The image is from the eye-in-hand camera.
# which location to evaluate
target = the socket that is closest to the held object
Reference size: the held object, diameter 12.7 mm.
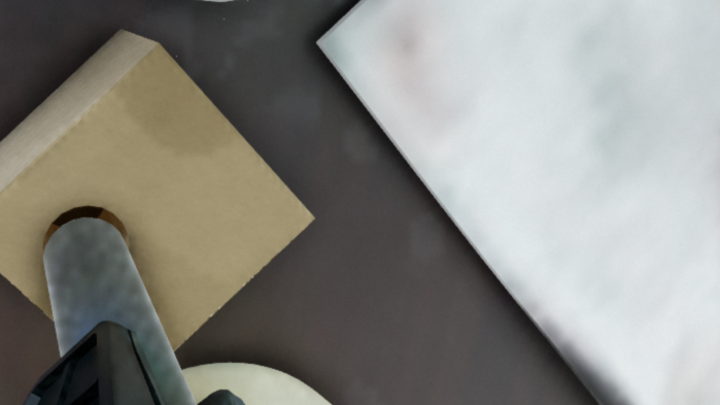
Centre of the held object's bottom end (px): [84, 253]
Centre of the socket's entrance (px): [86, 247]
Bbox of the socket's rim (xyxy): [43, 206, 128, 288]
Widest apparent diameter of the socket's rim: 87 px
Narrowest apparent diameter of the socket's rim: 81 px
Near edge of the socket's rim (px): [76, 207]
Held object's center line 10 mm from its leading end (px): [94, 286]
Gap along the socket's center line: 3 mm
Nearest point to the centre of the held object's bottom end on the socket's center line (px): [88, 254]
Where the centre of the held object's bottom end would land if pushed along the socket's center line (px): [82, 247]
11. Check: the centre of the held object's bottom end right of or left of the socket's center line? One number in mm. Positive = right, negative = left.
-1
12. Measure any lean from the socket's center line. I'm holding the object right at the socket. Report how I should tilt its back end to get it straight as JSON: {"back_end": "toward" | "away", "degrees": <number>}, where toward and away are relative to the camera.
{"back_end": "toward", "degrees": 6}
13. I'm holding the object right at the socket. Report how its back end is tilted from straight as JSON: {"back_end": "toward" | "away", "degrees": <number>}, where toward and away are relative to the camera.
{"back_end": "away", "degrees": 6}
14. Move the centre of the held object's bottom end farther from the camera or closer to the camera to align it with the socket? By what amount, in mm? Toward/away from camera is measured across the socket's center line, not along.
0 mm
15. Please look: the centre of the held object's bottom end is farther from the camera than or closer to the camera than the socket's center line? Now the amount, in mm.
0 mm
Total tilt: 6°
